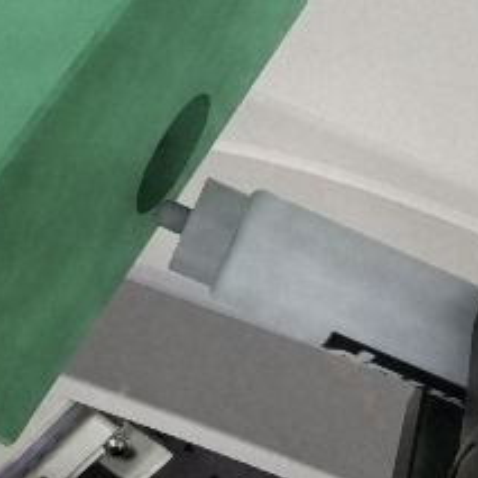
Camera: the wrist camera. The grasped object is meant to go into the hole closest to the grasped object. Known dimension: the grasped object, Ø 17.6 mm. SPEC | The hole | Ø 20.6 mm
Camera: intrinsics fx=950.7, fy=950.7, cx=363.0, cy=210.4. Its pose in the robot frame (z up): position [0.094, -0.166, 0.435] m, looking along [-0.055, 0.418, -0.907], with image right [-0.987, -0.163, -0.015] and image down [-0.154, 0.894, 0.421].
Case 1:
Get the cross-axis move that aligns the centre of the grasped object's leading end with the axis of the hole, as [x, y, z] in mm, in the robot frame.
[-3.5, -2.9, -10.6]
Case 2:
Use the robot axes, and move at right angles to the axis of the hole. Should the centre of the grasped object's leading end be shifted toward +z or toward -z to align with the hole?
-z
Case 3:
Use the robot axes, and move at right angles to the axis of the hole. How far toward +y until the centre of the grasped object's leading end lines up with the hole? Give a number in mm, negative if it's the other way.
-2.9
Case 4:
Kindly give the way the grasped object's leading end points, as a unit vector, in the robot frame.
[0.96, -0.27, -0.03]
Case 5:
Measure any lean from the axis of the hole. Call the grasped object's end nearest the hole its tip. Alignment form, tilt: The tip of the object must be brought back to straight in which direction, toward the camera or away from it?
The tip must be brought back 11° away from the camera.
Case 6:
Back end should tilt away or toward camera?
toward
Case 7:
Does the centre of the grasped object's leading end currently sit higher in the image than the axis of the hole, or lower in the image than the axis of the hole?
Lower
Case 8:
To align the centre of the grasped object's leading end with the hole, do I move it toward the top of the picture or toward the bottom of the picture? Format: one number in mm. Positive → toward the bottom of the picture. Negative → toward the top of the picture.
-8.3
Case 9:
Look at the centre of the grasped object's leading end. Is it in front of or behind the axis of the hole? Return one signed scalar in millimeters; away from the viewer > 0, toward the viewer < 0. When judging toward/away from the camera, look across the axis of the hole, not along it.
-8.0
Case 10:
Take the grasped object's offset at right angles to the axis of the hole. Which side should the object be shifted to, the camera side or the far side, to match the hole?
The far side, 8.0 mm.
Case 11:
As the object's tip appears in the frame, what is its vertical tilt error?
Tip tilted down
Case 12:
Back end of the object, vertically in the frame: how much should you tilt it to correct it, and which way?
5°, down
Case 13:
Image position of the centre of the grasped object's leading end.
[155, 208]
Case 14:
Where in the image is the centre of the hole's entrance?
[174, 153]
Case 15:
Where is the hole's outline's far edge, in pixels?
[187, 163]
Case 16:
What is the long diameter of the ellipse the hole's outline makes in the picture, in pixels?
137
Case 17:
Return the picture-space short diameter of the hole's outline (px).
35
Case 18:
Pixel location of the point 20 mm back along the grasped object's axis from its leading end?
[284, 265]
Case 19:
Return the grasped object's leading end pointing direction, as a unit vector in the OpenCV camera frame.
[-0.90, -0.41, -0.14]
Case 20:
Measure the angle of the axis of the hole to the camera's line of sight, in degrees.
76
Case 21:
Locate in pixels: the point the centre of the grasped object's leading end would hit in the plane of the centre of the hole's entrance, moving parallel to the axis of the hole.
[133, 196]
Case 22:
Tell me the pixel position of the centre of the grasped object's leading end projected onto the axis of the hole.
[194, 165]
